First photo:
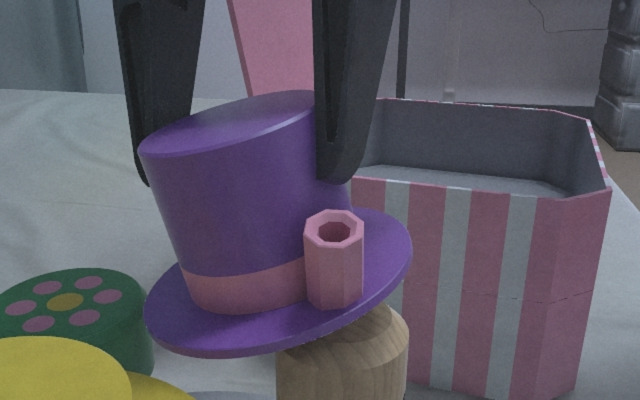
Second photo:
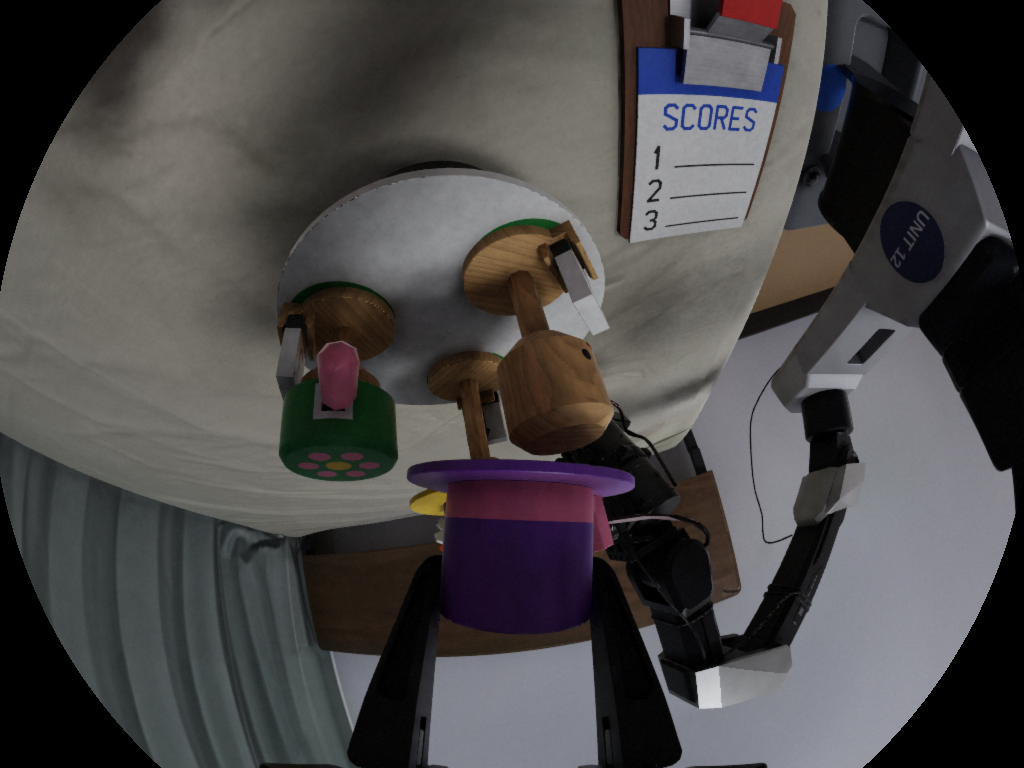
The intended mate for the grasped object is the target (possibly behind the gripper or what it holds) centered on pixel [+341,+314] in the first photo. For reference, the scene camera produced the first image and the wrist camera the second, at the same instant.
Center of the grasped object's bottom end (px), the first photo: (278, 274)
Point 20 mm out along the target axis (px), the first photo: (343, 250)
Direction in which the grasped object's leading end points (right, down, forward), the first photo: [0.25, 0.90, 0.35]
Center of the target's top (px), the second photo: (565, 441)
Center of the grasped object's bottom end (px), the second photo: (520, 481)
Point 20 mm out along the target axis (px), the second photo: (580, 496)
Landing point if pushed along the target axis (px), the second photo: (514, 453)
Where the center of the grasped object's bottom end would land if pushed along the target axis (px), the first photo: (279, 305)
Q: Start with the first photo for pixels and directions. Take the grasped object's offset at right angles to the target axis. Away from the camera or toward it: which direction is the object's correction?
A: Toward the camera.
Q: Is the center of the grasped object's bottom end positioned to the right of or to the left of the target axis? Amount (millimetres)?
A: Left, 17.7 mm
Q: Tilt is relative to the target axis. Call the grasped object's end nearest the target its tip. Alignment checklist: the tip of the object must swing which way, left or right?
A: left
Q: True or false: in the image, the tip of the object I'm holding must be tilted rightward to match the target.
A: False
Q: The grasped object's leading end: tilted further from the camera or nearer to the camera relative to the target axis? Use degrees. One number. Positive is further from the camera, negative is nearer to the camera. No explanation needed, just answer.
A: -1
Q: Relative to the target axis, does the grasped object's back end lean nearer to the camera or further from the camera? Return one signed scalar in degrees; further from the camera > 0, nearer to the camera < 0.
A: 1
